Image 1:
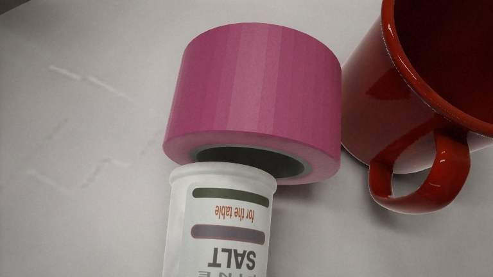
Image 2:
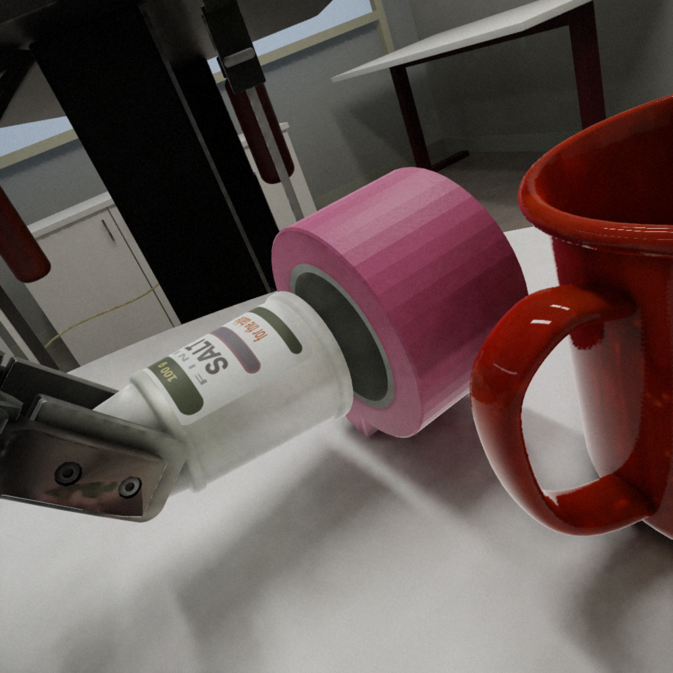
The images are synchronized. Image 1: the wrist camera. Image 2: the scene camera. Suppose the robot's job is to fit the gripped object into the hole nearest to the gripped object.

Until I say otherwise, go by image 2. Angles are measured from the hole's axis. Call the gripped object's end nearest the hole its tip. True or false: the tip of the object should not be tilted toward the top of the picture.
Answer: False
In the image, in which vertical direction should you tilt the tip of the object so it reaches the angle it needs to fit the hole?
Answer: Up
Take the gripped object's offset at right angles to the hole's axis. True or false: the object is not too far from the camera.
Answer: False
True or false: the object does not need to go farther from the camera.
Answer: True
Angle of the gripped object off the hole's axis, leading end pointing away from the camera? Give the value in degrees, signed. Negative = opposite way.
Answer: 4
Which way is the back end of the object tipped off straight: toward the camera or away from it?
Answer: The back end is tipped toward the camera.
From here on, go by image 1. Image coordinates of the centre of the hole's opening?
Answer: (249, 164)
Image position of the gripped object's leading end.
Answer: (224, 178)
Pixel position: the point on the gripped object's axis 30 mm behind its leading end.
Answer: (216, 253)
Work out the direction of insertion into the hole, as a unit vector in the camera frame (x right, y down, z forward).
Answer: [0.12, -0.93, 0.34]
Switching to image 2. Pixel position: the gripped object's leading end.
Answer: (311, 353)
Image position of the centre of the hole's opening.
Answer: (338, 338)
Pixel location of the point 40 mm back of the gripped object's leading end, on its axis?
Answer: (199, 416)
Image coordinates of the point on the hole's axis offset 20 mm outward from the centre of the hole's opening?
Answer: (285, 373)
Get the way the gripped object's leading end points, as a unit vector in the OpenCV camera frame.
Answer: [0.79, -0.45, 0.42]
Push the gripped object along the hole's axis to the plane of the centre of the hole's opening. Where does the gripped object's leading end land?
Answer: (327, 343)
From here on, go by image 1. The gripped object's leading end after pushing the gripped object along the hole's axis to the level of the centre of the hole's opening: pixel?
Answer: (226, 164)
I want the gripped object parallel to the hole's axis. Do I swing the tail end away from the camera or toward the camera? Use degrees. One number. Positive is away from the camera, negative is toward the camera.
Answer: 5
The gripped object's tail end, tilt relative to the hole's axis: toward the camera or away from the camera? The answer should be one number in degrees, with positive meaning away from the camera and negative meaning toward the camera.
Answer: -5
